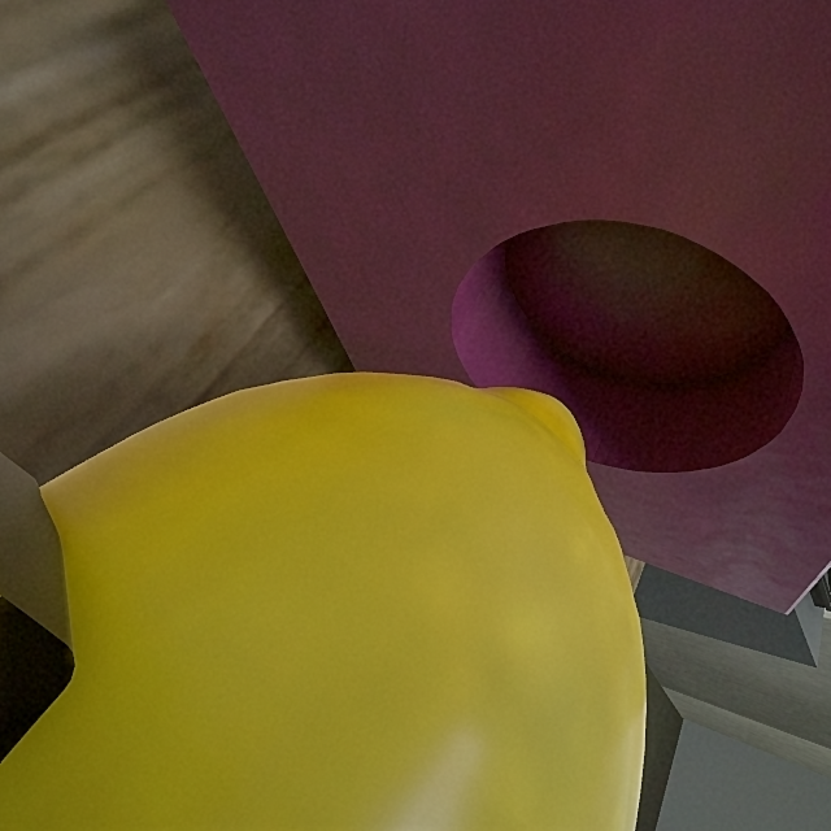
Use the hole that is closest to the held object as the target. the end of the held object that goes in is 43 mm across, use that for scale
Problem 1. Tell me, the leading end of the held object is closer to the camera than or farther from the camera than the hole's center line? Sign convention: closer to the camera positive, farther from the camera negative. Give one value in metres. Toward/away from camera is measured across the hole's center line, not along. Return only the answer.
0.003

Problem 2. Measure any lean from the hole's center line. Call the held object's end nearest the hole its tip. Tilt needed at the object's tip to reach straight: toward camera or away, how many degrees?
Away, 4°

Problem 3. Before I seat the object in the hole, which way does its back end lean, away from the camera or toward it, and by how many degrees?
Away from the camera, by 4 degrees.

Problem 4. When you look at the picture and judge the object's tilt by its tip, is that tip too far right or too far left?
The tip is too far right.

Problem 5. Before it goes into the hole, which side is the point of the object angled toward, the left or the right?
It's angled toward the right.

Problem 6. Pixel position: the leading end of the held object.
(556, 406)

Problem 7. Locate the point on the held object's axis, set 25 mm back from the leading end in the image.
(418, 563)

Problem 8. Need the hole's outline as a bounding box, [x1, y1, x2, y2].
[451, 219, 803, 472]

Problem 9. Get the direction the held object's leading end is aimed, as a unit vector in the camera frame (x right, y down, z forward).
[0.67, -0.66, 0.33]

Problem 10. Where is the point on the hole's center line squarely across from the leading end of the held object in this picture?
(568, 429)

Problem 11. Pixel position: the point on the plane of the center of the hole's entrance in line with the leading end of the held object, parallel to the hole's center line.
(585, 348)
